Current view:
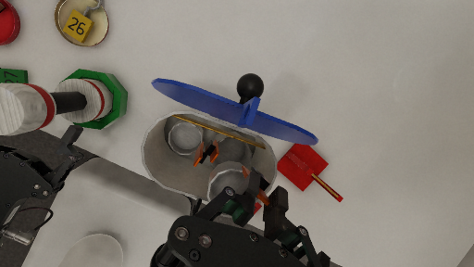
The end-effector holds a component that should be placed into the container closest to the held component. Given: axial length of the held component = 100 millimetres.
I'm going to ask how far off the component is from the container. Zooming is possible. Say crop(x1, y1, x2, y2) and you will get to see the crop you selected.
crop(120, 67, 320, 267)
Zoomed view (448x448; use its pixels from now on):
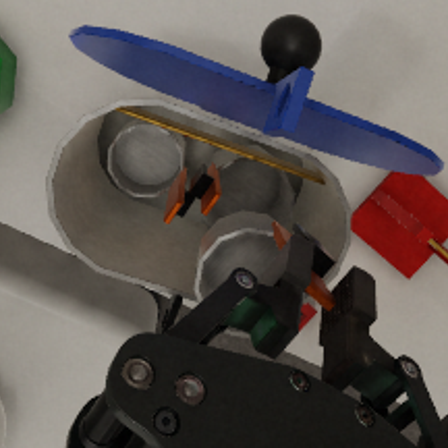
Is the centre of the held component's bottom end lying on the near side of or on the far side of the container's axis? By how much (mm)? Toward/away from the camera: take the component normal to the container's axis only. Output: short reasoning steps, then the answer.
Leading end at (246, 259), container at (247, 203)
Gap along the axis ≈ 75.8 mm
Pushed straight in, it lands at (235, 210)
Its miss has a component of 2.9 px to the far side
Scale that way ≈ 1.54 px/mm
Offset = 2.9 / 1.54 = 1.9 mm
=> 1.9 mm to the far side
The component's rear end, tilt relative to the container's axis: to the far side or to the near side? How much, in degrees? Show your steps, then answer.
Leading end at (246, 259)
50 mm back along its center line: (253, 295)
If it were straight, that would be at (257, 310)
The difference has a component of 15.2 px to the near side
At about 2.36 px/mm, that's 15.2 / 2.36 = 6.4 mm
Its rear end leans asin(6.4 / 50) = 7° that way, so its leading end points to the far side
=> 7° to the near side
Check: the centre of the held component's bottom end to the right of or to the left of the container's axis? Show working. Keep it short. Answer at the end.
Leading end at (246, 259), container at (247, 203)
Gap along the axis ≈ 75.8 mm
Pushed straight in, it lands at (235, 210)
Its miss has a component of 13.2 px left
Scale that way ≈ 1.62 px/mm
Offset = 13.2 / 1.62 = 8.1 mm
=> left
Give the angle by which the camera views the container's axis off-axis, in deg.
18
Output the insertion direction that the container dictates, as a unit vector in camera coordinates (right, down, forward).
[-0.11, -0.20, 0.97]
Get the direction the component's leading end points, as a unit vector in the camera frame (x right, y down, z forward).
[-0.08, -0.08, 0.99]
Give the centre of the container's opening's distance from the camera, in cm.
33.0 cm
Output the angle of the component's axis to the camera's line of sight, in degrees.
16
